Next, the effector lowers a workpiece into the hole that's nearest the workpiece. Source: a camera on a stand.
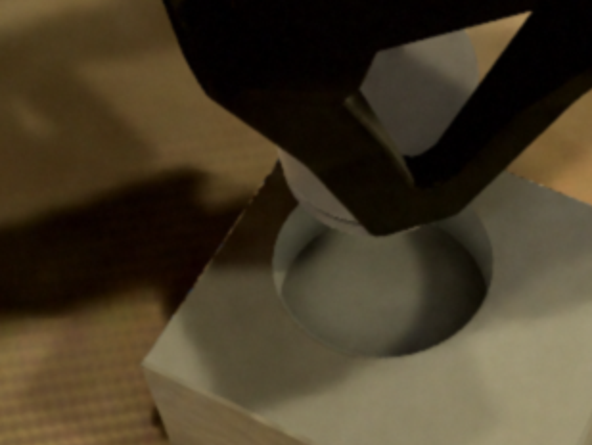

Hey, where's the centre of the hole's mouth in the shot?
(382, 260)

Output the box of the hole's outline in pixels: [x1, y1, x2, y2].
[272, 170, 493, 358]

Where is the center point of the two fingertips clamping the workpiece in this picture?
(375, 133)

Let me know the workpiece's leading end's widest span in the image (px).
194

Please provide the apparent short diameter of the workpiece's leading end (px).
164

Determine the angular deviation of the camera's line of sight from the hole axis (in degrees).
32

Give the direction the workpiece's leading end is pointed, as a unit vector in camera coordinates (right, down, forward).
[0.09, 0.40, 0.91]

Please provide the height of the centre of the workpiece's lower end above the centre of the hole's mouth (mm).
11

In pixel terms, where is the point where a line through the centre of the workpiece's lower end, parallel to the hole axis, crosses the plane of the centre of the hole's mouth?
(379, 191)

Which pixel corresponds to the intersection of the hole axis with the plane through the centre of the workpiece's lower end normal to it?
(381, 223)

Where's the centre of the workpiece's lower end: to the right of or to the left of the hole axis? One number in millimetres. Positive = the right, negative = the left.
0

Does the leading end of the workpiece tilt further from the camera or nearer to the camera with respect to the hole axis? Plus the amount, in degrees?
4° further

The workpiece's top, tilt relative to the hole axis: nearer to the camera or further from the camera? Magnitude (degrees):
4° nearer

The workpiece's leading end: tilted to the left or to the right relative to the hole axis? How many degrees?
3° right

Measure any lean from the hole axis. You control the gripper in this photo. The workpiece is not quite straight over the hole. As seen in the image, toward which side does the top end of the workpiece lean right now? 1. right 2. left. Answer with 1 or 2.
2

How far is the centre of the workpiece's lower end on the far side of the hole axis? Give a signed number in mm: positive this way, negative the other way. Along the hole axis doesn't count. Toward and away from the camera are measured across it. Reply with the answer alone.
13

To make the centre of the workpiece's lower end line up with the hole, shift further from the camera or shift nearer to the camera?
nearer
